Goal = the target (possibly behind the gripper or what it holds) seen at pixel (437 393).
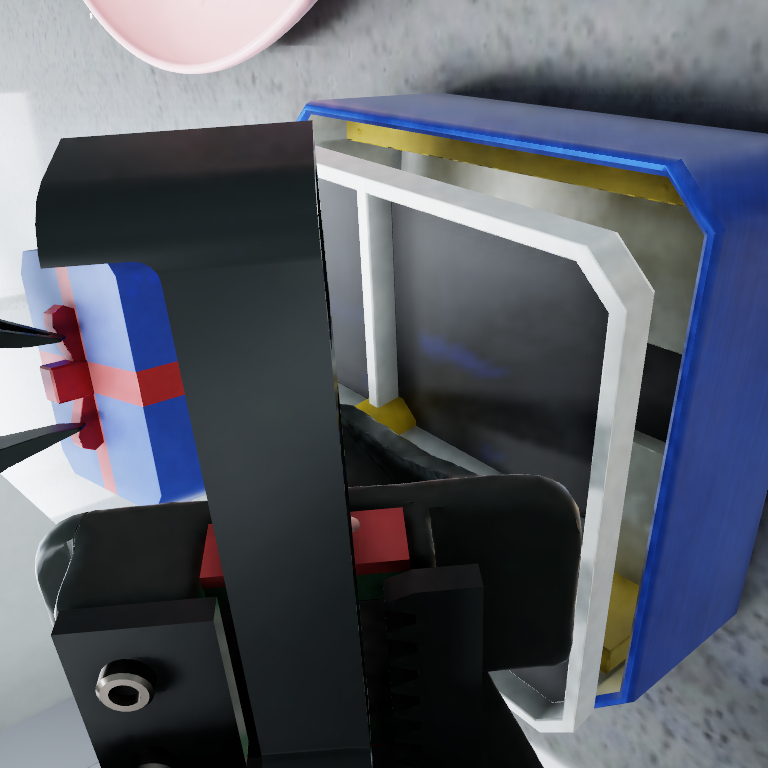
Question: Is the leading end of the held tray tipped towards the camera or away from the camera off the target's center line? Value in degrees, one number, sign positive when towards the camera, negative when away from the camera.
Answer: 3.1

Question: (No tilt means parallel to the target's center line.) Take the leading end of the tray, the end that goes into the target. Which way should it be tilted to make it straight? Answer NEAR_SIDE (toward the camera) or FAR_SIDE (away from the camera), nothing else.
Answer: FAR_SIDE

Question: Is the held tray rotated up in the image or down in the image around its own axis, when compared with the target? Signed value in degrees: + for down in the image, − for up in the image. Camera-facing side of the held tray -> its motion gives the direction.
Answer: 3.2

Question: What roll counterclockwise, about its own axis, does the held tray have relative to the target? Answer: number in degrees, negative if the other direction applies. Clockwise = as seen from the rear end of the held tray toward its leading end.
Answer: -3.2

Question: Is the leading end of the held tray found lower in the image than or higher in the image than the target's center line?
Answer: Lower

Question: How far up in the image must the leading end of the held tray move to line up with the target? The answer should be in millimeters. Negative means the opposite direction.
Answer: 2

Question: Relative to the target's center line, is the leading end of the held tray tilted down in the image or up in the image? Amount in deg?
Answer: Up, 7.6 deg
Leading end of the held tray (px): [404, 413]
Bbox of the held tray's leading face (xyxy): [225, 116, 666, 727]
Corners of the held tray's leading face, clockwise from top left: [225, 116], [666, 241], [594, 727], [278, 496]
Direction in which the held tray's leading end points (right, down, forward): [0.72, -0.39, 0.57]
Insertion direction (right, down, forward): [0.75, -0.26, 0.61]
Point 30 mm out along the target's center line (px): [334, 431]
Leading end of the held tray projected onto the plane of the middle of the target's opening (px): [442, 398]
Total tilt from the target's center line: 8.2 deg
